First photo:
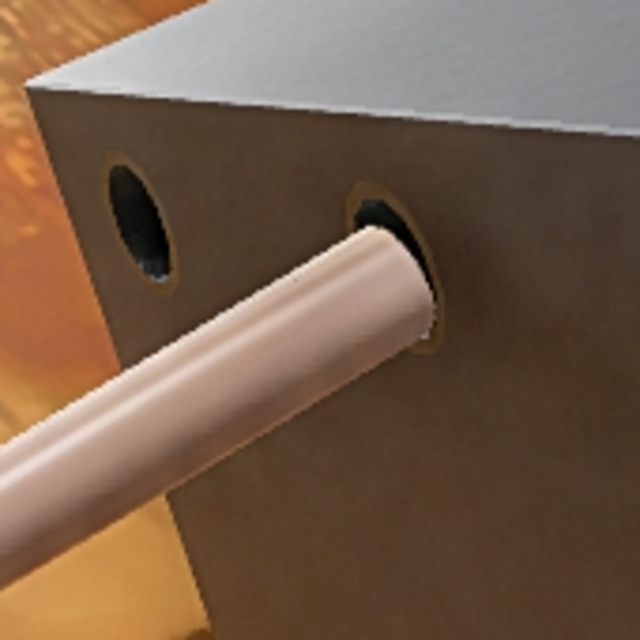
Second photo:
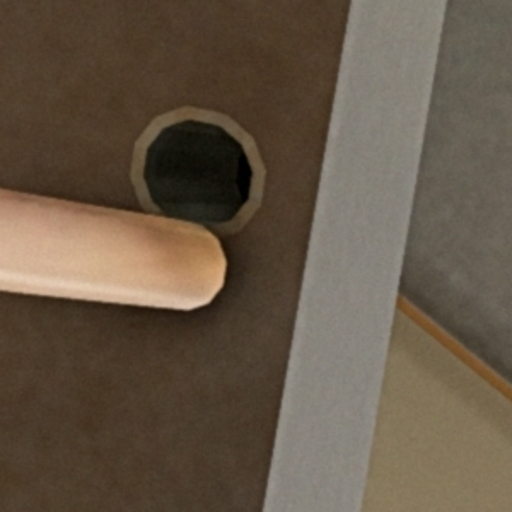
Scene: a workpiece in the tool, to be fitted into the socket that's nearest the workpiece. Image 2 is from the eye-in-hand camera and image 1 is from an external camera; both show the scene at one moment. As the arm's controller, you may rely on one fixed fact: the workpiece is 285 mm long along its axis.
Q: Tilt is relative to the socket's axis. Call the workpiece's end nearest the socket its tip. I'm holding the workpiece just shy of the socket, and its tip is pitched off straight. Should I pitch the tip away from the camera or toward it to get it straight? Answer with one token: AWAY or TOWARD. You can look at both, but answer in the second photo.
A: AWAY
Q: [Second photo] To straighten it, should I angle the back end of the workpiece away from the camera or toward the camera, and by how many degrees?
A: Toward the camera, 5 degrees
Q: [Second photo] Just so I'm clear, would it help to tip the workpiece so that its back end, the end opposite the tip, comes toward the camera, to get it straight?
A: Yes
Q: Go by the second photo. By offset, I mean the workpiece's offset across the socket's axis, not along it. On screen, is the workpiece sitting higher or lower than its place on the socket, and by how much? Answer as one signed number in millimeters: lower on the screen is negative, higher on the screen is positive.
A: -9 mm
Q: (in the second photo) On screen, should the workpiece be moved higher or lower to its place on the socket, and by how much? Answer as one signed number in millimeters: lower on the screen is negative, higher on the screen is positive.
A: +9 mm
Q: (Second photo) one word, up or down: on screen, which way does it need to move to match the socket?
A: up
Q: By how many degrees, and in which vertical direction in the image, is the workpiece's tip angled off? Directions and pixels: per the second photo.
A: 3° down
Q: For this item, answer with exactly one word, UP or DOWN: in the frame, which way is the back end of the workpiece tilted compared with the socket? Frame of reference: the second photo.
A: UP
